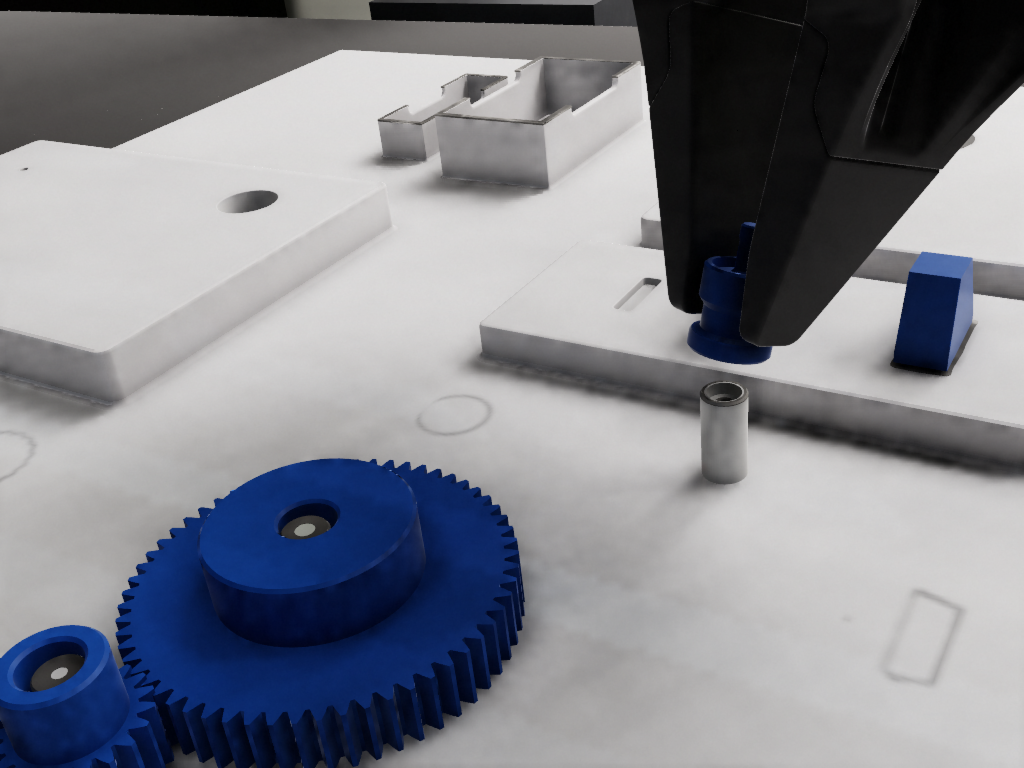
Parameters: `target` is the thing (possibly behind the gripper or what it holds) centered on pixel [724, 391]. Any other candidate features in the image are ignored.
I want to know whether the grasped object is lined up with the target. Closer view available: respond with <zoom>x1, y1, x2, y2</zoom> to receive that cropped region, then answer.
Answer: <zoom>590, 190, 840, 440</zoom>
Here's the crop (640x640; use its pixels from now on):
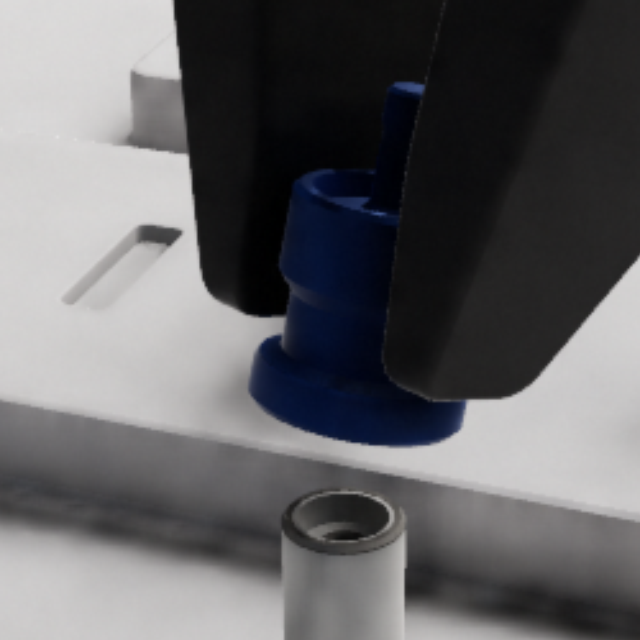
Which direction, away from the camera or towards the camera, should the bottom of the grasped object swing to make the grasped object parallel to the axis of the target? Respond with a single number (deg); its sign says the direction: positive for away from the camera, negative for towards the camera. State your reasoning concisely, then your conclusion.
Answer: If it were straight, the grasped object would be seen about 61° from end-on
It's seen about 72° from end-on
Its tail end leans 72 - 61 = 11° away from the camera, so its bottom points towards the camera
Answer: 11
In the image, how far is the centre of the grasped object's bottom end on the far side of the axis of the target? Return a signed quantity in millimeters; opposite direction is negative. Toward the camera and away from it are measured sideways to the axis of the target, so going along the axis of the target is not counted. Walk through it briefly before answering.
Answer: Bottom at (353,411), target at (343,515)
Gap along the axis ≈ 7.4 mm
Pushed straight on, it lands at (353,504)
Its miss has a component of 11.1 px away from the camera
Scale that way ≈ 7.5 px/mm
Offset = 11.1 / 7.5 = 1.5 mm
Answer: 1.5
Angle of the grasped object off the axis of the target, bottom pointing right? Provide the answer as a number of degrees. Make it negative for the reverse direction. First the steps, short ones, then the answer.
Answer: Bottom at (353,411)
20 mm back along its center line: (409,122)
If it were straight, that would be at (351,138)
The difference has a component of 58.6 px right
At about 15.8 px/mm, that's 58.6 / 15.8 = 3.7 mm
Its tail end leans asin(3.7 / 20) = 11° that way, so its bottom points left
Answer: -11
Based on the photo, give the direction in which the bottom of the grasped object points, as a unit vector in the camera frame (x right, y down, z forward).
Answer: [-0.12, 0.93, 0.36]
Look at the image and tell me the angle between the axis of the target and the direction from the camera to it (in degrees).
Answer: 59°
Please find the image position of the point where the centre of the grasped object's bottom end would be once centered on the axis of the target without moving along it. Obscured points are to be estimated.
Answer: (342,421)
